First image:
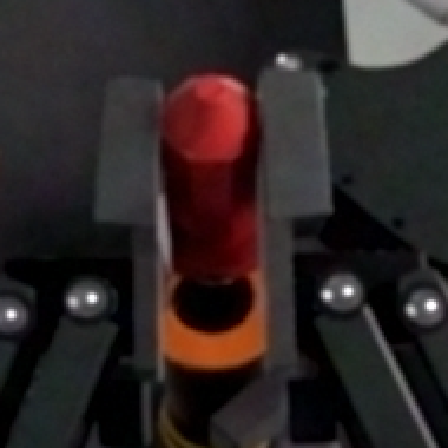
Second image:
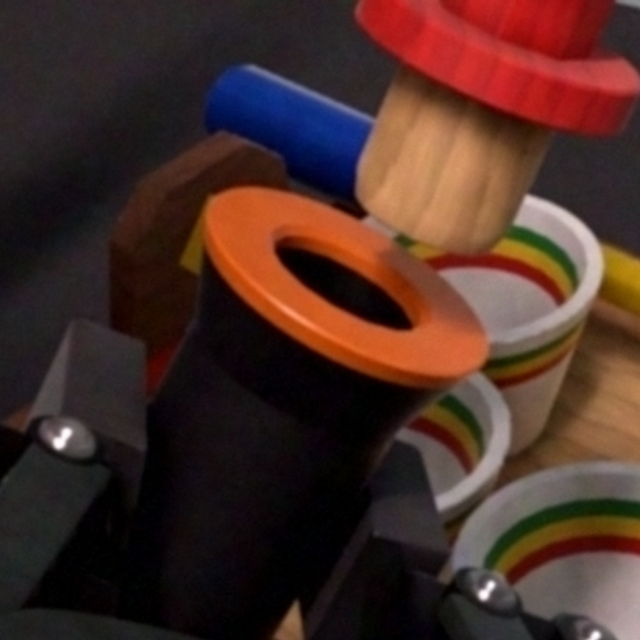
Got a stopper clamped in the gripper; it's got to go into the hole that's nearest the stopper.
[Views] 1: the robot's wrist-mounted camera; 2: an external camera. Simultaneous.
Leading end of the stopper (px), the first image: (213, 252)
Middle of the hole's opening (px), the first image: (210, 296)
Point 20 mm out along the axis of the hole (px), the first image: (207, 232)
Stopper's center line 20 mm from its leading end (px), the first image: (212, 193)
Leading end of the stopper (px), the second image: (423, 222)
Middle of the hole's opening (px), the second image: (351, 276)
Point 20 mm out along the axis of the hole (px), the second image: (462, 79)
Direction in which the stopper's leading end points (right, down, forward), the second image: [-0.36, 0.82, 0.44]
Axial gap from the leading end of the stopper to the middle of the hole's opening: 8.3 mm
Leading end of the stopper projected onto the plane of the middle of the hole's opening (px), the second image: (377, 302)
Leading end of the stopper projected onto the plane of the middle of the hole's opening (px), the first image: (214, 278)

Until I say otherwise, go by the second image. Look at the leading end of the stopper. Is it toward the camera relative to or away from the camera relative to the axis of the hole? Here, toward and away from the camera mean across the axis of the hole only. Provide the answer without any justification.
Toward

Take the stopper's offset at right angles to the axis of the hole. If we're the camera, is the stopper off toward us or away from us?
toward us

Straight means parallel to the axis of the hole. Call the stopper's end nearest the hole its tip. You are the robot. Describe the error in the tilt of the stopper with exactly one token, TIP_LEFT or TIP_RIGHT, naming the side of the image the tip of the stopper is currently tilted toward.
TIP_RIGHT

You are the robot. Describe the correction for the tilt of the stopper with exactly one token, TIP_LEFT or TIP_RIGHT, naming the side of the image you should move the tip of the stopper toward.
TIP_LEFT

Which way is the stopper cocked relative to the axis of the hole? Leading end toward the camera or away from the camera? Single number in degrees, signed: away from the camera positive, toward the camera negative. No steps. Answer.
-2
